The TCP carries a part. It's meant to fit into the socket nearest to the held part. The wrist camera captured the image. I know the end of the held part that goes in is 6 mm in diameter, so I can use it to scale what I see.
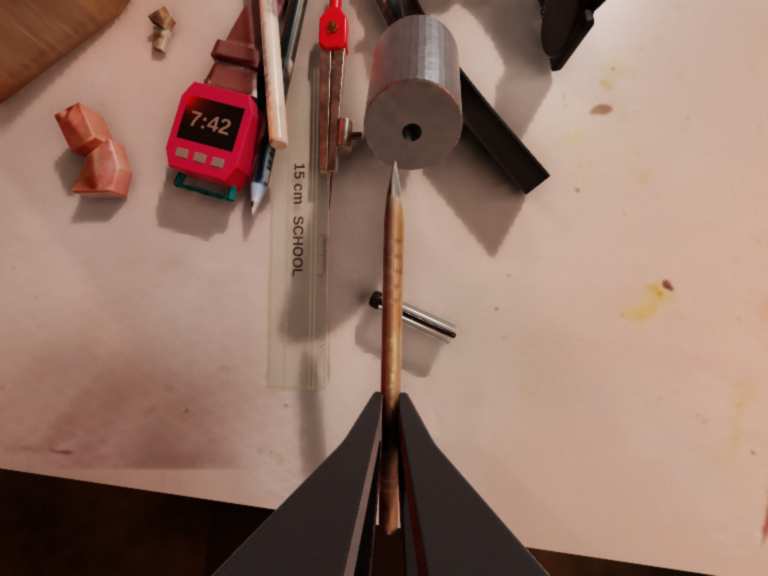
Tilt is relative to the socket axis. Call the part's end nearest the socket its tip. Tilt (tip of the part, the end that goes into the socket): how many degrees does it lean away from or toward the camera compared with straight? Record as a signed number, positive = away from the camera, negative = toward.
-26°
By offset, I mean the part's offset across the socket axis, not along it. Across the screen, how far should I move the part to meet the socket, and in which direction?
6 mm to the right
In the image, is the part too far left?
Yes
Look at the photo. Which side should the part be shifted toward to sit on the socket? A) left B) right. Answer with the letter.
B
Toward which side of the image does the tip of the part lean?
Left
